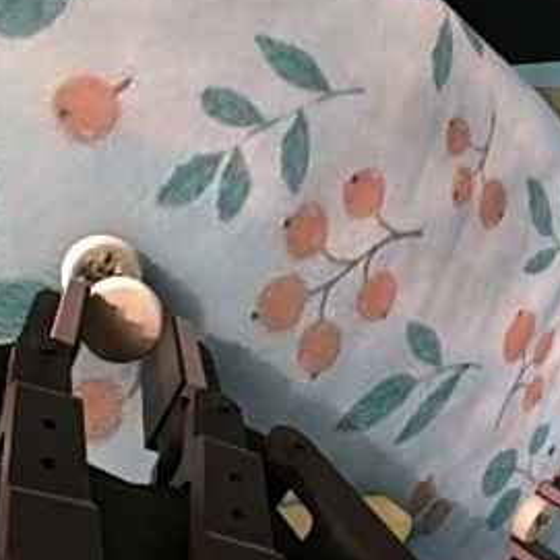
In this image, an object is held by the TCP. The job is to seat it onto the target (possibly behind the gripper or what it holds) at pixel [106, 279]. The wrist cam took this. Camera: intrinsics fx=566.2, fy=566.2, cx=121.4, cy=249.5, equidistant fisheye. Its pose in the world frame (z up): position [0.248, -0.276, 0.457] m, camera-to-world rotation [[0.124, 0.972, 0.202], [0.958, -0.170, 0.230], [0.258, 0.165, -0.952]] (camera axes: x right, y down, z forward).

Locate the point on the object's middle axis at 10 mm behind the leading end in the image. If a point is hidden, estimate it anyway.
(121, 325)
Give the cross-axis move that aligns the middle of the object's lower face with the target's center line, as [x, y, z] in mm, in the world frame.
[-10.5, -1.6, 0.0]
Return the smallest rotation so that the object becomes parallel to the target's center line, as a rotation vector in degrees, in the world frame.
[-11, 2, 0]
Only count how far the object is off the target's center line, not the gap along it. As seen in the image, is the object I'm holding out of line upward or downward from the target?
downward
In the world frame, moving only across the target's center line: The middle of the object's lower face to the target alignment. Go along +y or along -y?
-y
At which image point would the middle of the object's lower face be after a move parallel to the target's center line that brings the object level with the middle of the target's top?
(115, 311)
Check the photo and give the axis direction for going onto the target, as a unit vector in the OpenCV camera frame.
[-0.26, -0.17, 0.95]
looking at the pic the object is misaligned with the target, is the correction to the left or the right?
to the left
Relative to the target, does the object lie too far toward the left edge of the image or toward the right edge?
It lies too far toward the right edge.
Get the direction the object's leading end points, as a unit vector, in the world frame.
[0.03, 0.19, -0.98]
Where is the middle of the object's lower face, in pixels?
(119, 315)
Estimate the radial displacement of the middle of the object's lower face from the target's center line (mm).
10.6 mm
